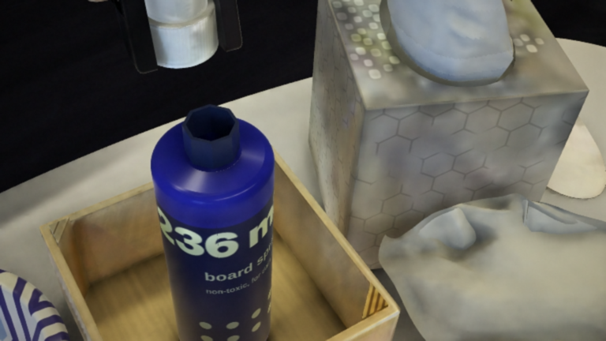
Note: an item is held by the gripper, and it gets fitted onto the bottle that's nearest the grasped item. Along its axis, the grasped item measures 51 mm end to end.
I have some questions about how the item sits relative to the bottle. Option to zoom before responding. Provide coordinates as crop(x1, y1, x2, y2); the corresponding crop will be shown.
crop(70, 0, 290, 220)
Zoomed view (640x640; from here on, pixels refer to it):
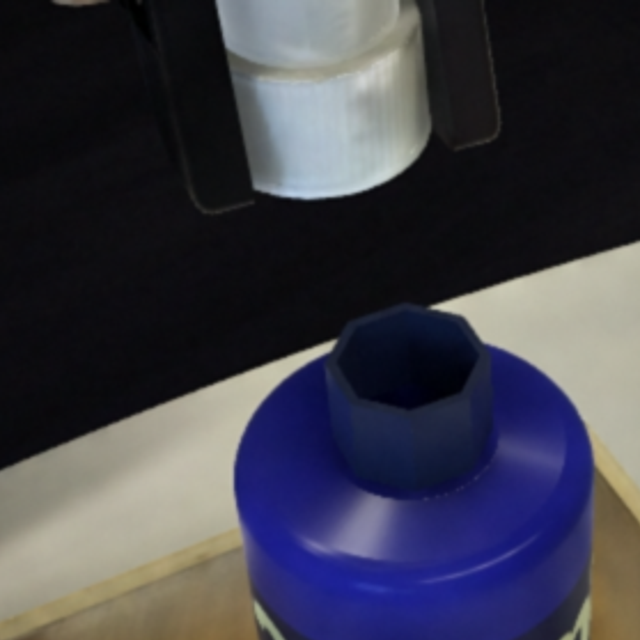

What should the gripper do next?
Shift the item 8.9 mm right and 7.9 mm toward the camera. Then push it straight on.
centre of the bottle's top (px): [408, 358]
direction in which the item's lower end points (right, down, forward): [-0.02, 0.67, 0.74]
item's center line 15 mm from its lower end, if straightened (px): [310, 27]
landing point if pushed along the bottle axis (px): [339, 323]
